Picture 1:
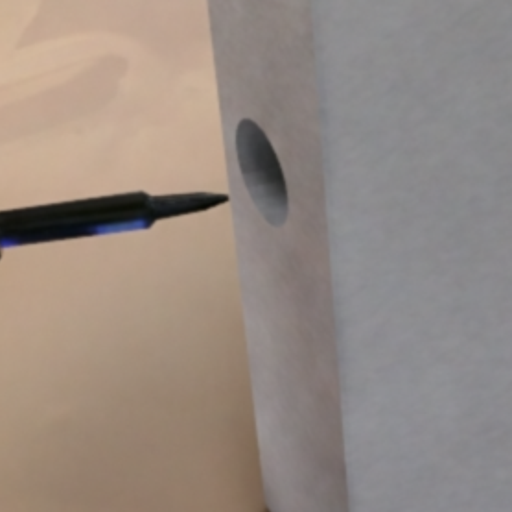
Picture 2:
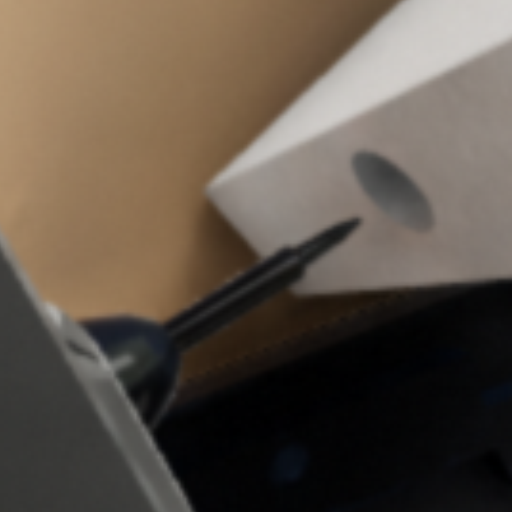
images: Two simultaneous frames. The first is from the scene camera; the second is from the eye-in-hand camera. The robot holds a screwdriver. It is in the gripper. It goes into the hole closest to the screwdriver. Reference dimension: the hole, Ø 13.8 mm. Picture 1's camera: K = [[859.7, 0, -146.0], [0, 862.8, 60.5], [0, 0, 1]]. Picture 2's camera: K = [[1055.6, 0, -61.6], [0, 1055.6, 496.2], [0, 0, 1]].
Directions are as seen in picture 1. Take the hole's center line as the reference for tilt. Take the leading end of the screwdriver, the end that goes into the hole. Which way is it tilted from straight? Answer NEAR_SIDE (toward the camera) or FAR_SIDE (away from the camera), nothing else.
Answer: NEAR_SIDE
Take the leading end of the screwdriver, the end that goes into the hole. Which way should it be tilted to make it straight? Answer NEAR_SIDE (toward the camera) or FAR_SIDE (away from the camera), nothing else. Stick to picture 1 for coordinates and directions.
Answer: FAR_SIDE
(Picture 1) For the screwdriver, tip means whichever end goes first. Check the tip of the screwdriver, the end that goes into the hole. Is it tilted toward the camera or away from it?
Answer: Toward the camera
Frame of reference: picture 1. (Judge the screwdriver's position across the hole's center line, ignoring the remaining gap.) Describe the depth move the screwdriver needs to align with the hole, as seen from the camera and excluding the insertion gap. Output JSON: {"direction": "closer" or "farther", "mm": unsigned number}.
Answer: {"direction": "closer", "mm": 1}
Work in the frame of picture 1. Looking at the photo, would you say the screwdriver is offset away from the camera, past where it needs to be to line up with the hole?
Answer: Yes
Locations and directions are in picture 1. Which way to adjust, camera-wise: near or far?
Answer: Near.
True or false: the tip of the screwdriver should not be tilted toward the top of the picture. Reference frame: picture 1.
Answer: False
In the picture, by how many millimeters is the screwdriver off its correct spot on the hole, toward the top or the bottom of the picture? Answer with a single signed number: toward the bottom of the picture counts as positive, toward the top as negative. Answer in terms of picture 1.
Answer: +2 mm
